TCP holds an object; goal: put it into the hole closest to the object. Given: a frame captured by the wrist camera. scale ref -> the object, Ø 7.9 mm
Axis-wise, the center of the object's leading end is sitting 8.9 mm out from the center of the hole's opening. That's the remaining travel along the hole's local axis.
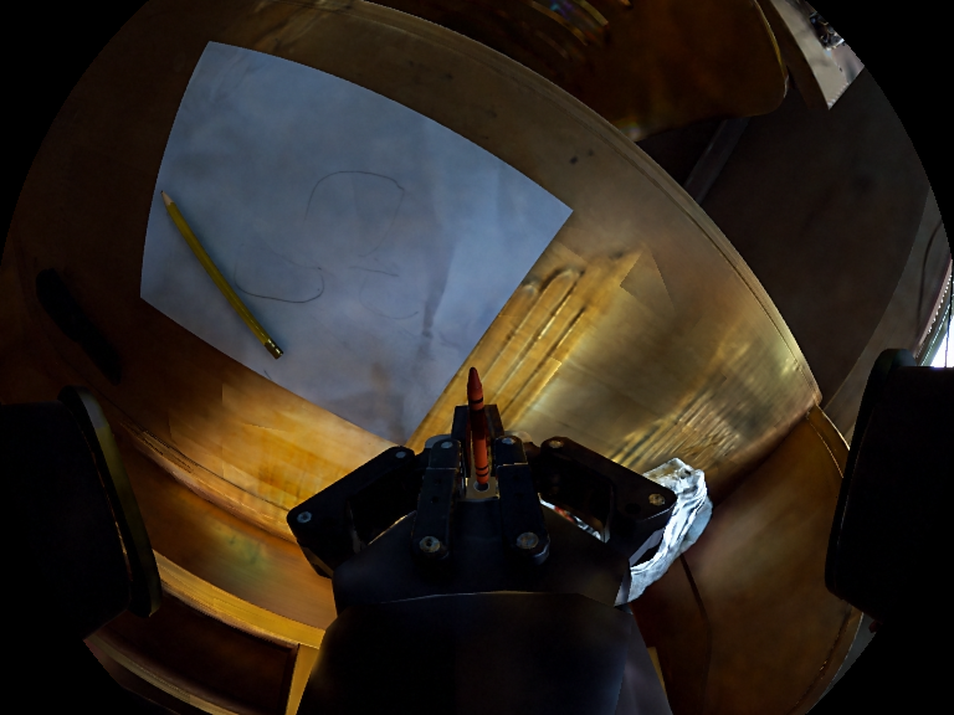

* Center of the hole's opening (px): (481, 485)

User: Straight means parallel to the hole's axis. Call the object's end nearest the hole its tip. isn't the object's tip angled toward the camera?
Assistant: no
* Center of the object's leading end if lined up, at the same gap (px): (482, 477)
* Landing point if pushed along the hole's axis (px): (481, 488)
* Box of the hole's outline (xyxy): [474, 480, 488, 491]
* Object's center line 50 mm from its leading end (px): (477, 423)

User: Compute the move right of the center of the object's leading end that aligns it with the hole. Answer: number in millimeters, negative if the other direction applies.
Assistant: 0.0

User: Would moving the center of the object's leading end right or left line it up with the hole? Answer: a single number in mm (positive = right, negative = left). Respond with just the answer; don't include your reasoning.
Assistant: 0.0
